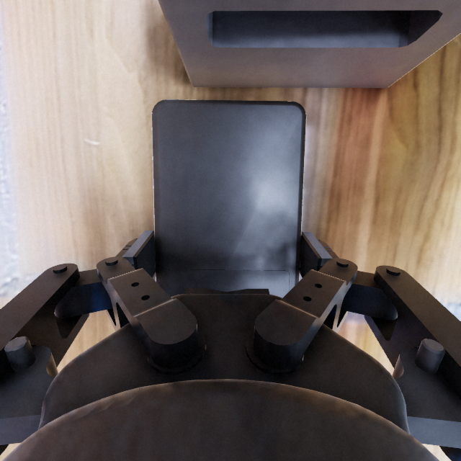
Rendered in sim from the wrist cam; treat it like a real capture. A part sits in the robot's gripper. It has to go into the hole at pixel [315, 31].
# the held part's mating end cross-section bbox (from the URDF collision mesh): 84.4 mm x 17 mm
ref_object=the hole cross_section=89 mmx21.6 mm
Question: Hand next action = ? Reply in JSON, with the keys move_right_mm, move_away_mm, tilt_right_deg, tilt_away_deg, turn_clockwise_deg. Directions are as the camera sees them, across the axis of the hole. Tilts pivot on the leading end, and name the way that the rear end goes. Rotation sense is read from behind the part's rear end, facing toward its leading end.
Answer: {"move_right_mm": 39.2, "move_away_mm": -29.7, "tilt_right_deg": 0, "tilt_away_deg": 1, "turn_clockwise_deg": -2}
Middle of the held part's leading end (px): [229, 103]
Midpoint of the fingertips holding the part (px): [228, 241]
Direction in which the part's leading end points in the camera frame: [0.01, -0.99, -0.11]
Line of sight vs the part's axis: 69°
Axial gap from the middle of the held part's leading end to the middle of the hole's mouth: 0.016 m
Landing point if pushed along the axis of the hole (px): [229, 73]
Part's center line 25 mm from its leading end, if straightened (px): [228, 149]
